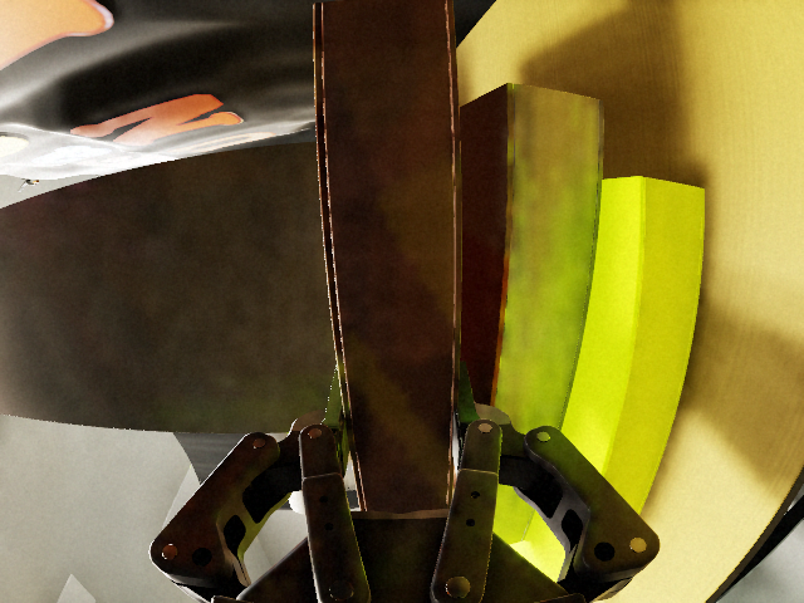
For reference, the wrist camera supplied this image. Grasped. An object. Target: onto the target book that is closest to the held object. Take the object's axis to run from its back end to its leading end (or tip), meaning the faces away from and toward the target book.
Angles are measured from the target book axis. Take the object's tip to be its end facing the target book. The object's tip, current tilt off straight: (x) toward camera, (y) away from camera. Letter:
x

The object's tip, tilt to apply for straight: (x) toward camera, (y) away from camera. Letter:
y

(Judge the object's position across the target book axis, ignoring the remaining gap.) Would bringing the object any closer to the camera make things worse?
Yes

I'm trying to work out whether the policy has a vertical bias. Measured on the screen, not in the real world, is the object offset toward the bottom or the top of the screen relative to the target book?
Top
